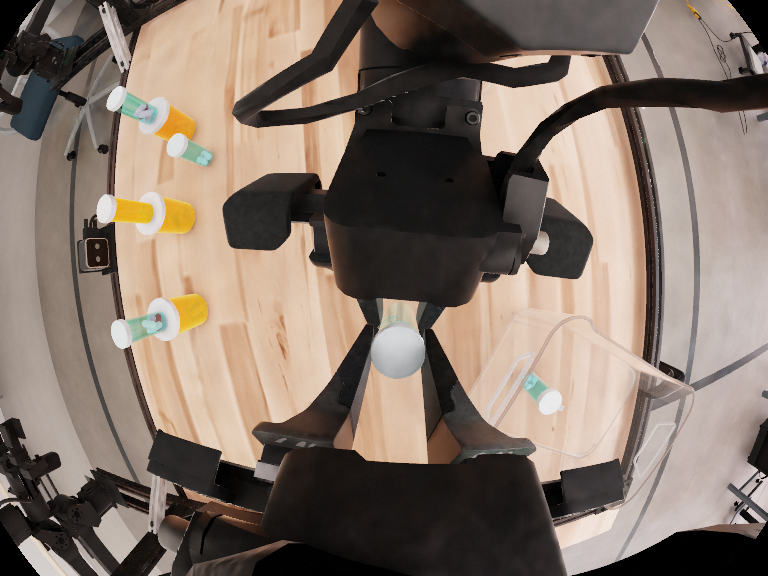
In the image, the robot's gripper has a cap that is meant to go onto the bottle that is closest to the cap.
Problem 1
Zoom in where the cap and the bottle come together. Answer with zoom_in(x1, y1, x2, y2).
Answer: zoom_in(350, 290, 450, 390)
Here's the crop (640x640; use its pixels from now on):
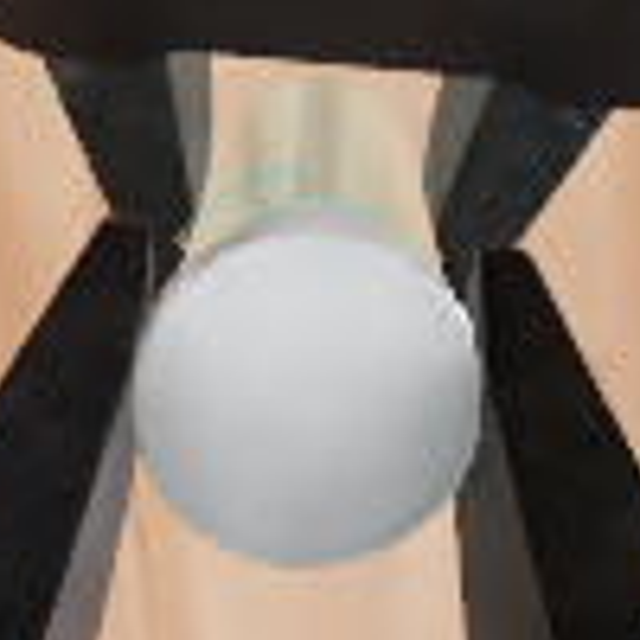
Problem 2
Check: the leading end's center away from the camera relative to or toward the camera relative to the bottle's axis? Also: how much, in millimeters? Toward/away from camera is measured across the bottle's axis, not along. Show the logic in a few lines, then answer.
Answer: Leading end at (306, 382), bottle at (310, 331)
Gap along the axis ≈ 8.5 mm
Pushed straight on, it lands at (306, 350)
Its miss has a component of 19.0 px away from the camera
Scale that way ≈ 11.86 px/mm
Offset = 19.0 / 11.86 = 1.6 mm
So: Away, 1.6 mm
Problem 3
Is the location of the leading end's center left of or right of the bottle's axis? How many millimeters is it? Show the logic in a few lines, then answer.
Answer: Leading end at (306, 382), bottle at (310, 331)
Gap along the axis ≈ 8.5 mm
Pushed straight on, it lands at (306, 350)
Its miss has a component of 3.5 px left
Scale that way ≈ 12.43 px/mm
Offset = 3.5 / 12.43 = 0.3 mm
So: Left, 0.3 mm
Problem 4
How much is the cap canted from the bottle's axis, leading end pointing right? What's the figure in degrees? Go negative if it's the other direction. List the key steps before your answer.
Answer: Leading end at (306, 382)
10 mm back along its center line: (308, 418)
If it were straight, that would be at (305, 424)
The difference has a component of 2.7 px right
At about 13.99 px/mm, that's 2.7 / 13.99 = 0.2 mm
Its rear end leans asin(0.2 / 10) = 1° that way, so its leading end points left
So: -1
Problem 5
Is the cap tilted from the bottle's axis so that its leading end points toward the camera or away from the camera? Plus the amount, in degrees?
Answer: Away, 3 deg
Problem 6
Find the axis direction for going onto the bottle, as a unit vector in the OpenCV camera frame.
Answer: [0.05, -0.11, 0.99]
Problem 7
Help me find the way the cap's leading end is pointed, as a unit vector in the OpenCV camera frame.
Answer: [0.03, -0.06, 1.00]
